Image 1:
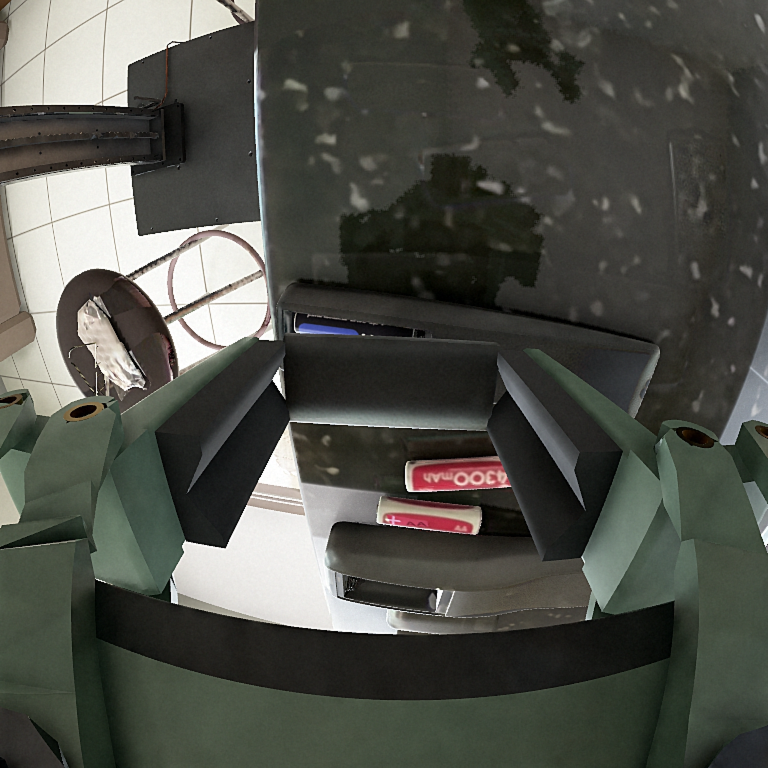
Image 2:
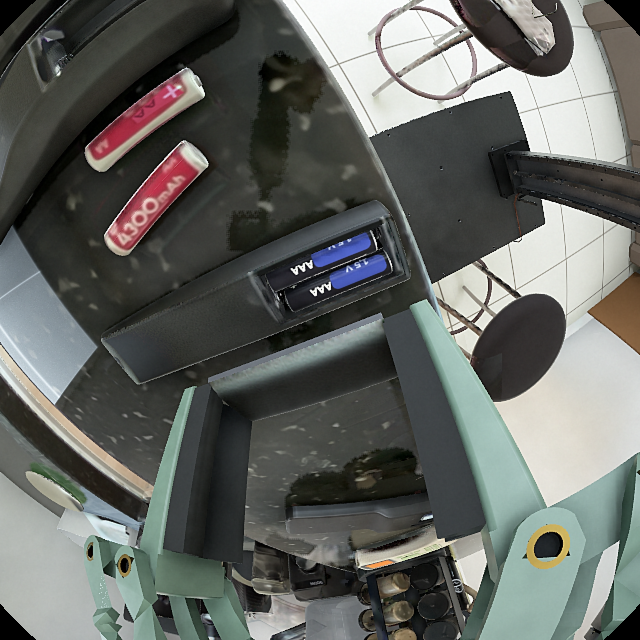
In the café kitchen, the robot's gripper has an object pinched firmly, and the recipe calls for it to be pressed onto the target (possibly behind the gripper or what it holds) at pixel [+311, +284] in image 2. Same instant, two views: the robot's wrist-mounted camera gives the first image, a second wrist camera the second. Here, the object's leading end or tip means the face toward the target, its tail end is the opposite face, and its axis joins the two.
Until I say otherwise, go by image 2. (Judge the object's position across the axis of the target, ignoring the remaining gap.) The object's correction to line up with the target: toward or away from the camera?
Toward
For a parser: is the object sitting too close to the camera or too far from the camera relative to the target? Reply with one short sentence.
It is too far from the camera.
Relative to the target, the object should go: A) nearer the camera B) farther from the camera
A
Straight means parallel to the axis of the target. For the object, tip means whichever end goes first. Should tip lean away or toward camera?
away
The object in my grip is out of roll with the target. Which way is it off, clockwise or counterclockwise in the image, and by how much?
Counterclockwise, by 4°.
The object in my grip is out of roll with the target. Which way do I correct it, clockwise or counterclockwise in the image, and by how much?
Clockwise, by 4°.
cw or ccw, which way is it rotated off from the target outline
ccw
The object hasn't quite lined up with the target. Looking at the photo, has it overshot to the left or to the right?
It has overshot to the left.
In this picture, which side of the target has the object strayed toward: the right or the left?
It has strayed toward the left.
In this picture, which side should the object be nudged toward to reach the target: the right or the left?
It should be nudged toward the right.
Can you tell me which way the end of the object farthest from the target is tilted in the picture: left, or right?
Left
